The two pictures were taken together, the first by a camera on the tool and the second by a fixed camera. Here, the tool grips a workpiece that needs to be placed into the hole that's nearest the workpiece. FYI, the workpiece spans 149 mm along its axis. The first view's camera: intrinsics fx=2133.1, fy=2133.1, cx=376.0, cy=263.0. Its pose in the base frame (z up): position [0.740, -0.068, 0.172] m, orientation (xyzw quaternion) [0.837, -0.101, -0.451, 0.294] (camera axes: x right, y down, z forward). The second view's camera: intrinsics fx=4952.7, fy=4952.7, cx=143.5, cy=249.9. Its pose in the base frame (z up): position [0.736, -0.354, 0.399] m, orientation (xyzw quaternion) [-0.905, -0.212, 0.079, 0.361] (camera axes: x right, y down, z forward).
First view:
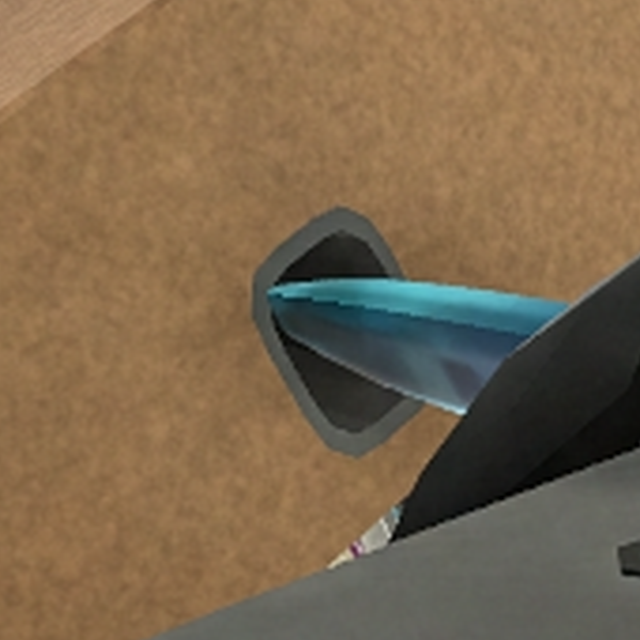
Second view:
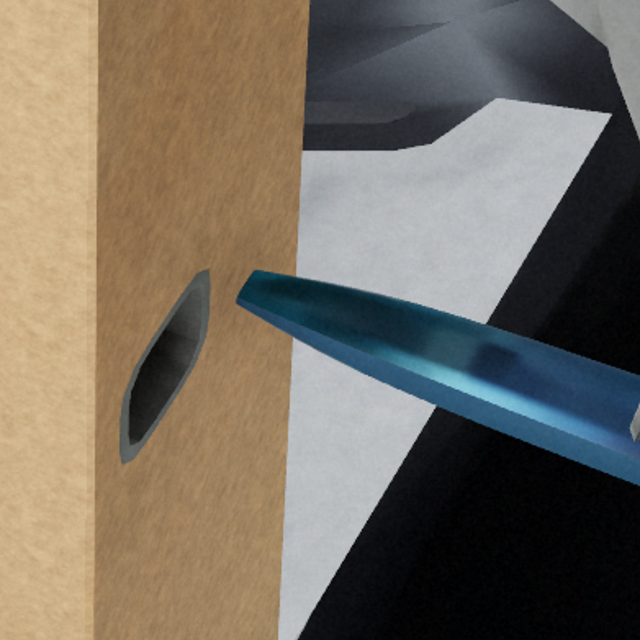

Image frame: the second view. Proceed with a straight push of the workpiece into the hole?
No. Shift the workpiece 0.0078 m toward the bottom of the picture. Then slide it straight in.
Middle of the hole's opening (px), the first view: (348, 333)
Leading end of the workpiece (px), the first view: (283, 311)
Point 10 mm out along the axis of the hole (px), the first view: (441, 353)
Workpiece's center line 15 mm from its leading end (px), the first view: (429, 344)
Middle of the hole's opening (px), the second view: (165, 366)
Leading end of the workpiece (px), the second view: (245, 286)
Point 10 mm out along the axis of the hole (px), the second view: (284, 410)
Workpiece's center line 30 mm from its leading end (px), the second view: (611, 419)
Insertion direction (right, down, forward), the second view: [-0.90, -0.33, 0.30]
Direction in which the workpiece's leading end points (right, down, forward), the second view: [-0.90, -0.33, 0.31]
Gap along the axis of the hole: 0.0038 m
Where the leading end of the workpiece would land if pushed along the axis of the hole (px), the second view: (200, 270)
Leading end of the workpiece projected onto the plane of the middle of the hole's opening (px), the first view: (250, 304)

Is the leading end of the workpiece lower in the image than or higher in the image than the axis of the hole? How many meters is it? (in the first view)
Higher, 0.0005 m
